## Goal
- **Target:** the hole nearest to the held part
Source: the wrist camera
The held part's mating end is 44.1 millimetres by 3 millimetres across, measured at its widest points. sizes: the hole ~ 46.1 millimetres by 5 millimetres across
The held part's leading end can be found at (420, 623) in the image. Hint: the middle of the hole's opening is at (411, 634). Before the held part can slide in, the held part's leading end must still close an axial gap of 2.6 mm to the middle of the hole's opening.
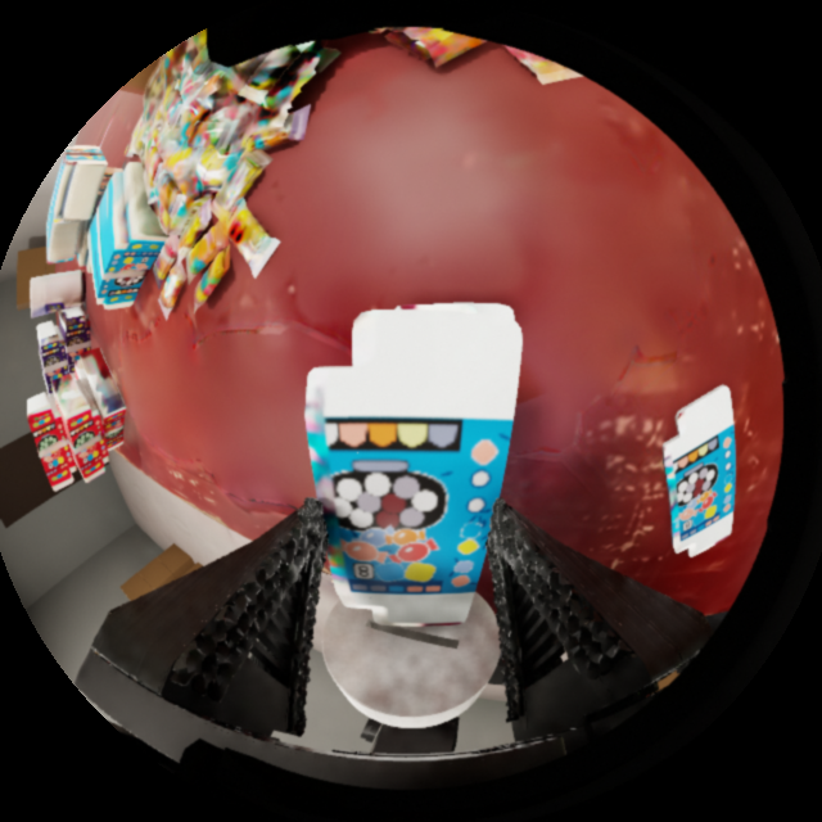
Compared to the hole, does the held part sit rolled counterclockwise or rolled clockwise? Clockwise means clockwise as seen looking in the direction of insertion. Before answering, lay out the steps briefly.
Across its leading end, its midline runs from (378, 622) to (461, 622)
Matched to the hole, that would run from (381, 612) to (460, 632)
So it's rolled about 18° counterclockwise
So: counterclockwise
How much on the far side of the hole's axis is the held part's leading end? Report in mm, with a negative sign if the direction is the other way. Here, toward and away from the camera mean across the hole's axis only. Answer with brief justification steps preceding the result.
Leading end at (420, 623), hole at (411, 634)
Gap along the axis ≈ 2.6 mm
Pushed straight in, it lands at (420, 626)
Its miss has a component of 8.3 px to the far side
Scale that way ≈ 1.67 px/mm
Offset = 8.3 / 1.67 = 5.0 mm
So: 5.0
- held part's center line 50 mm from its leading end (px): (426, 559)
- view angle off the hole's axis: 27°
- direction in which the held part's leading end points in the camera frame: [-0.03, 0.94, 0.33]
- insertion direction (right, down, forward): [0.02, 0.94, 0.34]
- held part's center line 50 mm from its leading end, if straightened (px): (420, 560)
